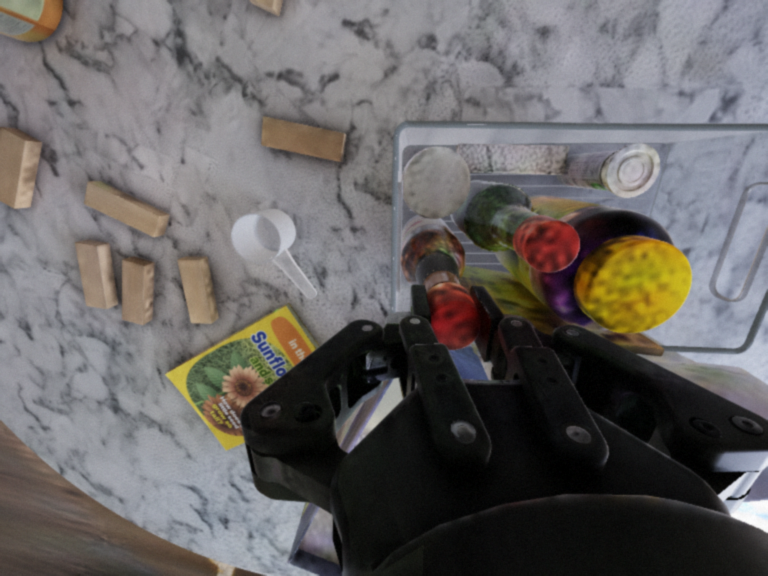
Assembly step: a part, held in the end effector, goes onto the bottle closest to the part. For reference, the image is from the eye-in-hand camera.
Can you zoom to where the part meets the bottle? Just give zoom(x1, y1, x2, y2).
zoom(390, 240, 490, 340)
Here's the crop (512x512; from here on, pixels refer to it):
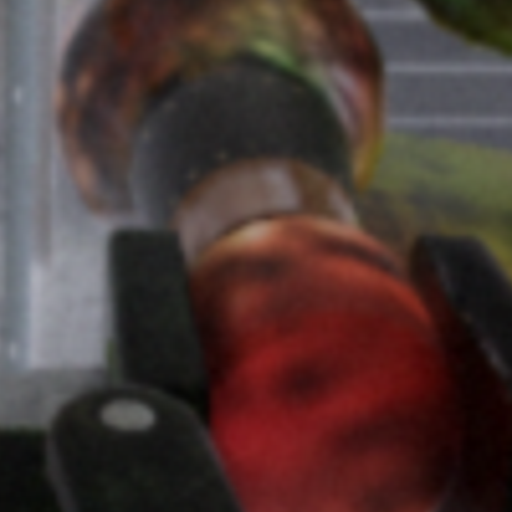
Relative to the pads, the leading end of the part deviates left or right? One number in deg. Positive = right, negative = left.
0
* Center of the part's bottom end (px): (289, 335)
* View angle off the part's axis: 28 deg
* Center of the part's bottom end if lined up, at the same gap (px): (291, 333)
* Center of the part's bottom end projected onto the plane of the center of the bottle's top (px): (281, 311)
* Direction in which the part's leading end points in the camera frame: [0.02, -0.40, 0.92]
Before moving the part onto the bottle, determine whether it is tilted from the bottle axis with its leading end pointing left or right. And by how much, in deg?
1 deg left
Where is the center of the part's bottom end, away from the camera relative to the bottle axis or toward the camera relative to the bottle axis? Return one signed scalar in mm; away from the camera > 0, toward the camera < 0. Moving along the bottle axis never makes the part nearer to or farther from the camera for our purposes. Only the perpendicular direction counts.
+0.1
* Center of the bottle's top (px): (283, 309)
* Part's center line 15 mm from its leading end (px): (315, 409)
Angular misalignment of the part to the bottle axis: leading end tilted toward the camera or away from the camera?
Toward
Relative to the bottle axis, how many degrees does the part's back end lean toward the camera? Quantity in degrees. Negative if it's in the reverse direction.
-4
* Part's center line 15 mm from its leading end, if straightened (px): (309, 400)
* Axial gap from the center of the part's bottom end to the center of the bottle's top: 6.4 mm
